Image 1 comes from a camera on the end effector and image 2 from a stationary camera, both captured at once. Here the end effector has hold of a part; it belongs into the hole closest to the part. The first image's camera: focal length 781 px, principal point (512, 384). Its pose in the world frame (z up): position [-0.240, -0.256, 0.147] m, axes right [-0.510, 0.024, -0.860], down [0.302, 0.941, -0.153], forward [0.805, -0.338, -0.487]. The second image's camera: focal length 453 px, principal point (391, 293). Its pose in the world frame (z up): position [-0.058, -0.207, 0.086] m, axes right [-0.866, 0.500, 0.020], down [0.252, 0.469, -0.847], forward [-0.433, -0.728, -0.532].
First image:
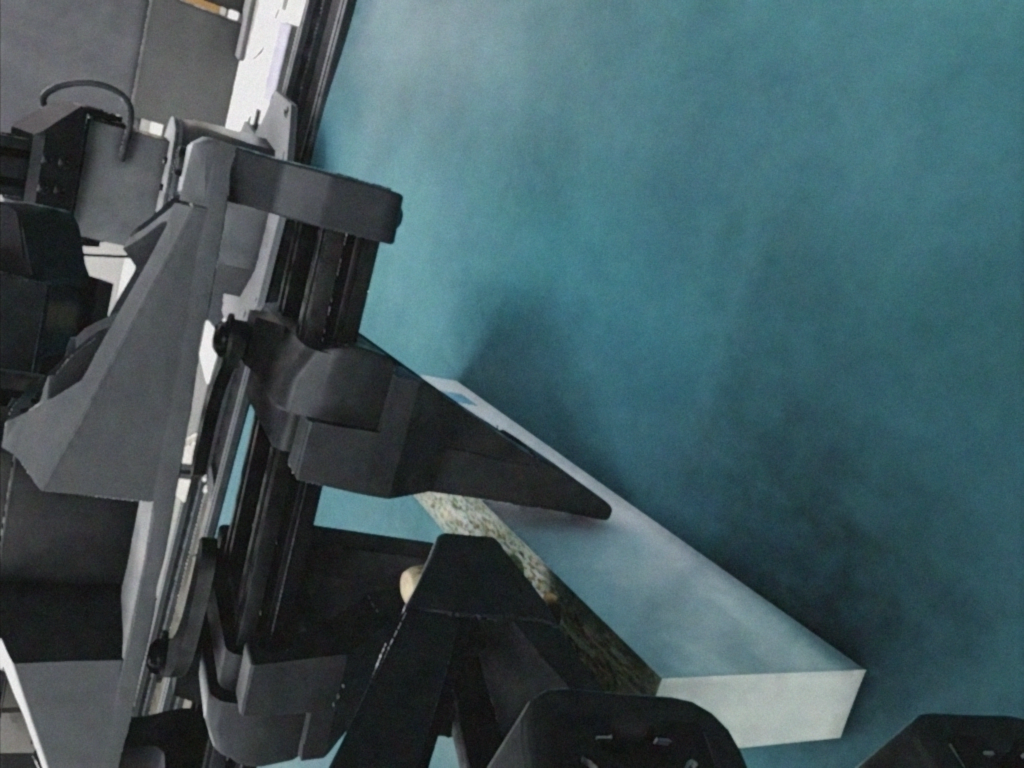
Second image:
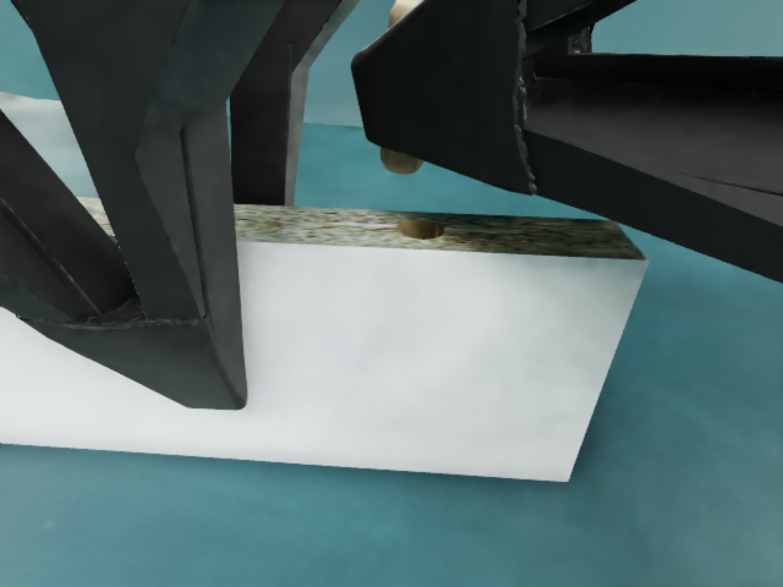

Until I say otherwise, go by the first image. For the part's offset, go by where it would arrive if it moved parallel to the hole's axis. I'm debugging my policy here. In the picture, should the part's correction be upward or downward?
Downward
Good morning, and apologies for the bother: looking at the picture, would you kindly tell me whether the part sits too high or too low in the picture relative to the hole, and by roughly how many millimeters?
Too high, by 8 mm
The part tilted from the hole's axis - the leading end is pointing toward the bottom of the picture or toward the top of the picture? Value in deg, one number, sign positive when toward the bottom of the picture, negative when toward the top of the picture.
-10
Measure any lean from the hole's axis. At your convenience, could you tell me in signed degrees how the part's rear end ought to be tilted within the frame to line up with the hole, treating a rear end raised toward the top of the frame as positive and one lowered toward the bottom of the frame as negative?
+10°
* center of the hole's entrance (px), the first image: (550, 611)
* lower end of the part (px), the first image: (517, 569)
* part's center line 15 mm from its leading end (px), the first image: (451, 580)
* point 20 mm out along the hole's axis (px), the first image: (464, 610)
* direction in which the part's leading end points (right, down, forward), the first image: [0.86, -0.02, 0.51]
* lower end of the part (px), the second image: (401, 167)
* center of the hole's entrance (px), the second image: (420, 228)
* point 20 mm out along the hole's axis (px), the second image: (427, 103)
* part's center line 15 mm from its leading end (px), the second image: (410, 75)
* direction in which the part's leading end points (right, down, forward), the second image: [-0.08, 0.75, 0.66]
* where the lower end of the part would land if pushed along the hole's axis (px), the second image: (400, 211)
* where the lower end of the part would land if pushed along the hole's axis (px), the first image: (550, 571)
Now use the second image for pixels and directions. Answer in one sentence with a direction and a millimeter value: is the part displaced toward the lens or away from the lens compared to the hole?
It is displaced 7 mm away from the lens.
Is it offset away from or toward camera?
Away
